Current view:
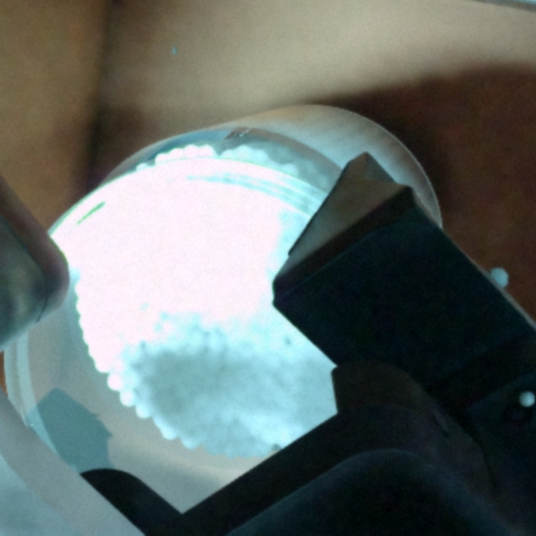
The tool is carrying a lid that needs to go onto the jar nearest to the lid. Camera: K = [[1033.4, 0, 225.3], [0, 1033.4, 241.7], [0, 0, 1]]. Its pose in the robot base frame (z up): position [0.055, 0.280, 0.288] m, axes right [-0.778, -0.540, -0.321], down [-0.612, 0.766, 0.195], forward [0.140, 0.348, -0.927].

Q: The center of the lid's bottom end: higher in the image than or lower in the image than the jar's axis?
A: lower
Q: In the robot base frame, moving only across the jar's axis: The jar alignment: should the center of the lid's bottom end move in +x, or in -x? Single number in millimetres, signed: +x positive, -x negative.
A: 11
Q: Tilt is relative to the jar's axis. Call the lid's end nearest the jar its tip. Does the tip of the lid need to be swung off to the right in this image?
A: Yes.
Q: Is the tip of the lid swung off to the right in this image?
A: No.
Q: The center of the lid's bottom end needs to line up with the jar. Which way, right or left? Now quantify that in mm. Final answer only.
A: left, 10 mm
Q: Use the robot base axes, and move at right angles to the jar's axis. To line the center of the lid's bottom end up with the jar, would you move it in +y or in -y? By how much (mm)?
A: +y, 3 mm
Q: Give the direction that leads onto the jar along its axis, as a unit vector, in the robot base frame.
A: [0.00, 0.00, -1.00]
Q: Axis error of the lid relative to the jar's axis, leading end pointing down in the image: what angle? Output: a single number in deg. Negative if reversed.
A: -1
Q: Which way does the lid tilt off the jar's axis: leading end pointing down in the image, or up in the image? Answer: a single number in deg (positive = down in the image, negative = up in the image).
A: -1
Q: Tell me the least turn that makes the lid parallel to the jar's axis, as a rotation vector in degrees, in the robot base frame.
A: [0, 3, 0]
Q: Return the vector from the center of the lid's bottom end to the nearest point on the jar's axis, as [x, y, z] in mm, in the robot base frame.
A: [10.6, 3.1, 0.0]
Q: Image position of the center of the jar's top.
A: x=221, y=305
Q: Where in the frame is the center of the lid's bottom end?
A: x=215, y=374
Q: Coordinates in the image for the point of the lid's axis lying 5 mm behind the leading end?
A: x=207, y=384
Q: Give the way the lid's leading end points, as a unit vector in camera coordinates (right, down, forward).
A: [0.27, -0.22, 0.94]
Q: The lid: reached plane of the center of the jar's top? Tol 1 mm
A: no
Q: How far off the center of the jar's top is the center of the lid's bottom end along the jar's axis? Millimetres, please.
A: 34 mm
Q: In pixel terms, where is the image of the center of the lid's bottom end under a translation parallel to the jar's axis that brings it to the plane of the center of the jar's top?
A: x=267, y=325
